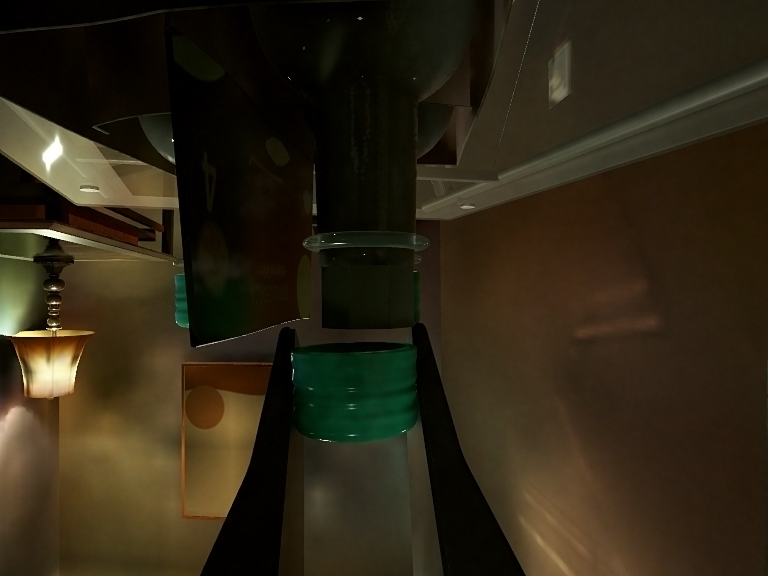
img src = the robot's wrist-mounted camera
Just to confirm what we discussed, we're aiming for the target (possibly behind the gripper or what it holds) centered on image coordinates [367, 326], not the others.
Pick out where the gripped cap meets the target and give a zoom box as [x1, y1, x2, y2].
[230, 250, 430, 450]
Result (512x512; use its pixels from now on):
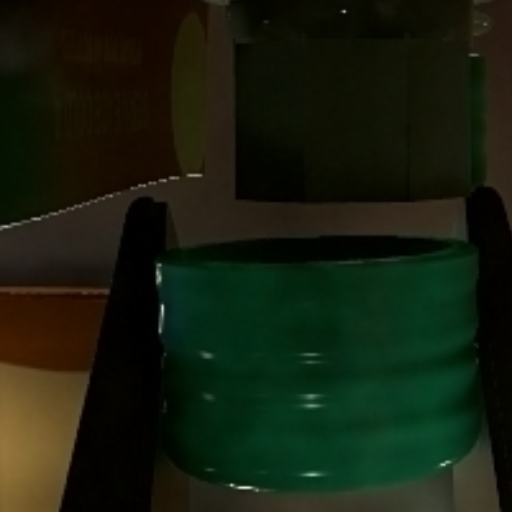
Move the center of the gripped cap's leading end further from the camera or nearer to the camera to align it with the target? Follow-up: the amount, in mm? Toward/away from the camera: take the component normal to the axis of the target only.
Unclear from this view: somewhere between 8.0 mm nearer and 6.0 mm further. A closer look or another angle would help.
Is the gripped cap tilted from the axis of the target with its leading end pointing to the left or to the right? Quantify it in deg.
1° left
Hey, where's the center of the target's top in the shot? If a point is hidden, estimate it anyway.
[351, 195]
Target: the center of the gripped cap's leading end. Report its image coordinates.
[317, 248]
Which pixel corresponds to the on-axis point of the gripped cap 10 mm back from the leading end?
[320, 373]
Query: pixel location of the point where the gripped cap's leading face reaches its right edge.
[477, 243]
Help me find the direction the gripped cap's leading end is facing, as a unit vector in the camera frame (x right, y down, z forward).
[-0.03, -1.00, 0.02]
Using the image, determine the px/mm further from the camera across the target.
0.7
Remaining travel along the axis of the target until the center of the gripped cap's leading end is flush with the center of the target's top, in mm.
3.9 mm
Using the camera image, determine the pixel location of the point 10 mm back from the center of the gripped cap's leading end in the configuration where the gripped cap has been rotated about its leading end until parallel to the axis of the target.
[318, 373]
